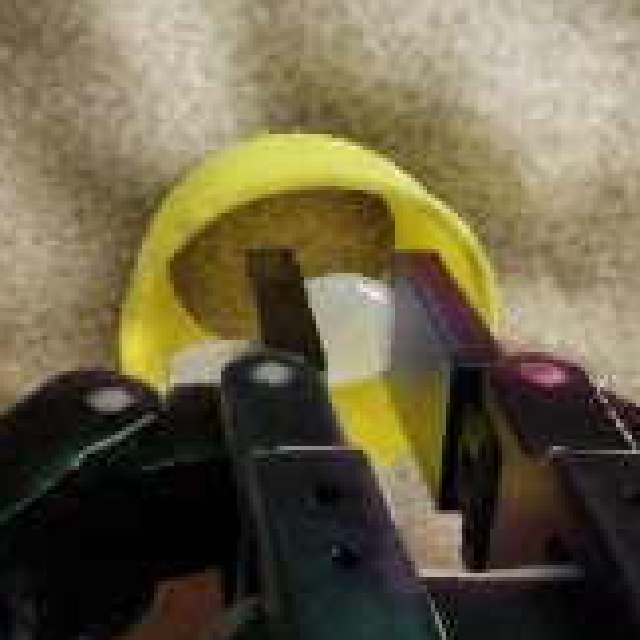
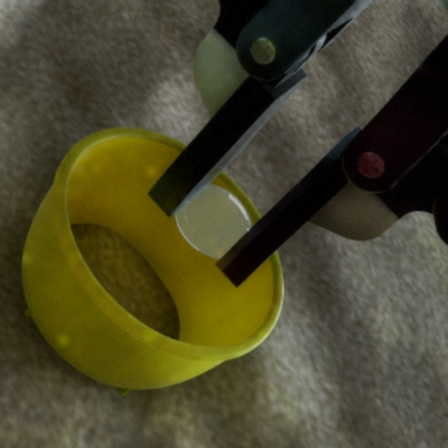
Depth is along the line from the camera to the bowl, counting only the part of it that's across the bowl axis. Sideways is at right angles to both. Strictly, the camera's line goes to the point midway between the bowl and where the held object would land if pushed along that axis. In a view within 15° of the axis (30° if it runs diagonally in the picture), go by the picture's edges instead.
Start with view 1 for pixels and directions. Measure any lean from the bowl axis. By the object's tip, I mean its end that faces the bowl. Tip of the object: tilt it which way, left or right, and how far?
2° to the left
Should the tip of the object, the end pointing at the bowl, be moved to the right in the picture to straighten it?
No
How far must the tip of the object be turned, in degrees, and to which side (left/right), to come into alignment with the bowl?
2 degrees, left
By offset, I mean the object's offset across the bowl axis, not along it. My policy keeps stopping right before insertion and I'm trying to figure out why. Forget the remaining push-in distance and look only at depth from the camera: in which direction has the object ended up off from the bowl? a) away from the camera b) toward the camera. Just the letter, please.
b
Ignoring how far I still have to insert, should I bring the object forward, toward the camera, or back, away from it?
I should bring it back.
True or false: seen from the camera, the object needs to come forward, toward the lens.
False
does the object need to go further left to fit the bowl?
yes
